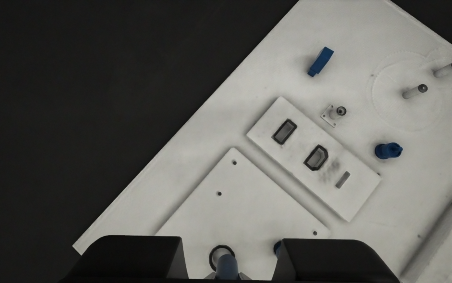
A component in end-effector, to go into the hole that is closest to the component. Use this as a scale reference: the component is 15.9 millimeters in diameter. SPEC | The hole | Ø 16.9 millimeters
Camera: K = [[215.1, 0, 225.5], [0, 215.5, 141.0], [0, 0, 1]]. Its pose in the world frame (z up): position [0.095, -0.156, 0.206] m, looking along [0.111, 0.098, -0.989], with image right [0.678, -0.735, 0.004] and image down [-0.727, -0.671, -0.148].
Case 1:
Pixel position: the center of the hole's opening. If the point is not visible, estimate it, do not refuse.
[222, 258]
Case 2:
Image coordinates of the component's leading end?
[227, 264]
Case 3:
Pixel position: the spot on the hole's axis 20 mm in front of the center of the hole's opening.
[221, 269]
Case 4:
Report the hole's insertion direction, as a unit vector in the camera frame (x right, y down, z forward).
[0.00, 0.15, 0.99]
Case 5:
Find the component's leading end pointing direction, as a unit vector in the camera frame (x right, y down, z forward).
[0.00, 0.13, 0.99]
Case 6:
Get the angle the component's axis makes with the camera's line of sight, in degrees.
22 deg
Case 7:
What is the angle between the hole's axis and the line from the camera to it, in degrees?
20 deg
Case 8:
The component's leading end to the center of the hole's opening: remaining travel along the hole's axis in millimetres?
14 mm
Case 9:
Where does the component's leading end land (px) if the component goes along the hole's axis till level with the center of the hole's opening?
[227, 257]
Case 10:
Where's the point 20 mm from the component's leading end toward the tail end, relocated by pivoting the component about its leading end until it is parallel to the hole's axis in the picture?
[227, 277]
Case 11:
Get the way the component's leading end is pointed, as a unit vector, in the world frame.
[0.02, 0.01, -1.00]
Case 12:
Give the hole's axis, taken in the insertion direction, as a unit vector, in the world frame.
[0.00, 0.00, -1.00]
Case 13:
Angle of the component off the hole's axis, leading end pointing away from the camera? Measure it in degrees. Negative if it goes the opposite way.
-1
